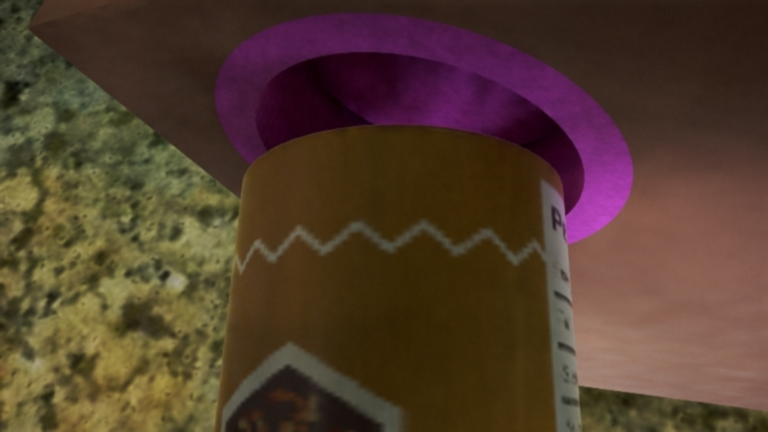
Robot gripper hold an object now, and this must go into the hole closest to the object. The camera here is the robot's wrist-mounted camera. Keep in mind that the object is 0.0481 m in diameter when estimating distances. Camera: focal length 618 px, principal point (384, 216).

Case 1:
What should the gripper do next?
Tilt the object's rear end 13° left and 4° to the near side, pivoting on its leading end. Then slide it straight in.

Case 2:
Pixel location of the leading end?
(401, 197)

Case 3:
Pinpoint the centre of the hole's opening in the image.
(413, 166)

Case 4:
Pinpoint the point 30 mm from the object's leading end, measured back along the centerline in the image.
(397, 398)

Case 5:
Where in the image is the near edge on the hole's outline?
(442, 62)

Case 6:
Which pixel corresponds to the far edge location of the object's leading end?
(387, 243)

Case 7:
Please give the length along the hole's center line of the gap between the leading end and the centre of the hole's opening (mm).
6 mm

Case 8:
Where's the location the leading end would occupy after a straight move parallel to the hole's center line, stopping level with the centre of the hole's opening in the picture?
(409, 166)
